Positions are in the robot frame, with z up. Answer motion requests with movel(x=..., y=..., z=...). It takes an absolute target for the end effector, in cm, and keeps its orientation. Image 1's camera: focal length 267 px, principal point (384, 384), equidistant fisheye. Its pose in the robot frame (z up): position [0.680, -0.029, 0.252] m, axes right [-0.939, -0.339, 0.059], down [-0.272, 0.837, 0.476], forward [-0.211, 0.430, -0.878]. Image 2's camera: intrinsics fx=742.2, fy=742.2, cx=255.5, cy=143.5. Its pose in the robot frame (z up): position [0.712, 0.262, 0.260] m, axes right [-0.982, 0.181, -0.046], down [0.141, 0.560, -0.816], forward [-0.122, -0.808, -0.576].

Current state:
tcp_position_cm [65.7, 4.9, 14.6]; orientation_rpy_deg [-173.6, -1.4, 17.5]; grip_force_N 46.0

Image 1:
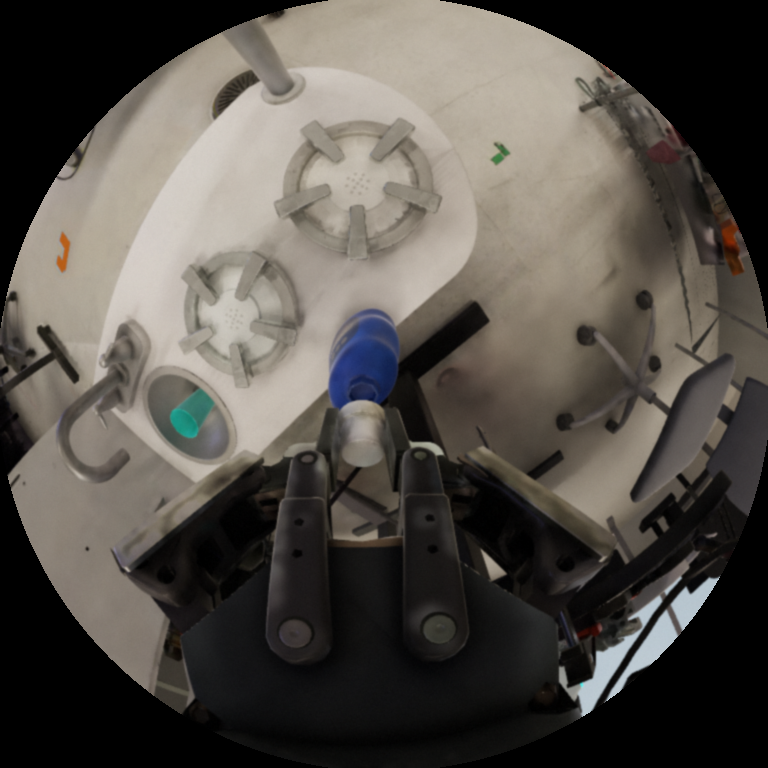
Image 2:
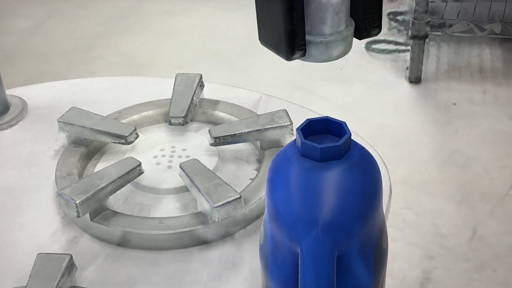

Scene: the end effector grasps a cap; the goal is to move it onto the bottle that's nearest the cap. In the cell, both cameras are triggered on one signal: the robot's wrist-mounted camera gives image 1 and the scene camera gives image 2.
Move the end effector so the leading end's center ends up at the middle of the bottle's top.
movel(x=65.5, y=5.4, z=11.4)
